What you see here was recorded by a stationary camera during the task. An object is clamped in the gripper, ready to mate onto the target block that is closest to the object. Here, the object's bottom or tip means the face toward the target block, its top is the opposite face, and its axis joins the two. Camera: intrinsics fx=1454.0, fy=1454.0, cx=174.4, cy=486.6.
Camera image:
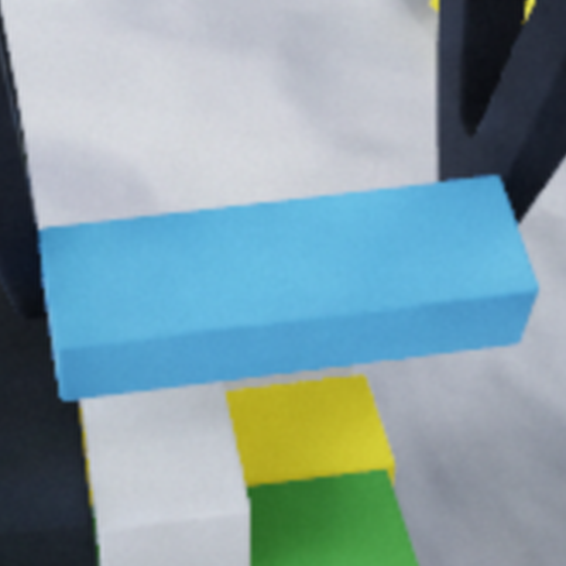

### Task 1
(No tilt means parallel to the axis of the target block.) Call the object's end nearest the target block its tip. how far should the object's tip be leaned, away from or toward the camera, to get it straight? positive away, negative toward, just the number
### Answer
-13°
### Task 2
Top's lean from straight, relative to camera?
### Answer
13° toward the camera.
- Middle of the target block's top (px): [301, 426]
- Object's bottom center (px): [279, 315]
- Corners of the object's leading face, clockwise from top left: [43, 285], [482, 233], [521, 346], [60, 404]
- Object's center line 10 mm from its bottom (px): [286, 258]
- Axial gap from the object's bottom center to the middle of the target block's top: 18 mm
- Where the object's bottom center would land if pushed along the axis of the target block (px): [277, 428]
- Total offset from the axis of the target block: 3 mm
